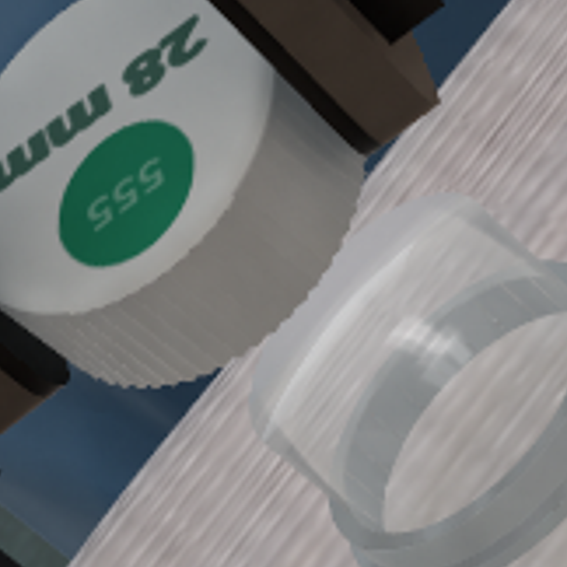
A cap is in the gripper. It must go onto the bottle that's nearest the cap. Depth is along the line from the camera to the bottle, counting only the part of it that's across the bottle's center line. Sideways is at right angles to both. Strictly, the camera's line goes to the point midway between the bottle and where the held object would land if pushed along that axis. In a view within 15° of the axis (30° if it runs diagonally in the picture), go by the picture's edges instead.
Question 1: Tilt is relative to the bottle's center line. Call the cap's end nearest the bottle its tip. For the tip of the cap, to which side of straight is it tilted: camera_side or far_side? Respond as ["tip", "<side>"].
["tip", "far_side"]
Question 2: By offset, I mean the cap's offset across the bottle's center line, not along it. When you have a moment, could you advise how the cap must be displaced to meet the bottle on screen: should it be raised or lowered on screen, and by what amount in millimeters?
Raised, 2.5 mm
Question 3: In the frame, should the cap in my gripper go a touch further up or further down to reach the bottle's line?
up
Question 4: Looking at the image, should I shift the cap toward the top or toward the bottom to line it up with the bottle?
Shift it toward the top of the image.
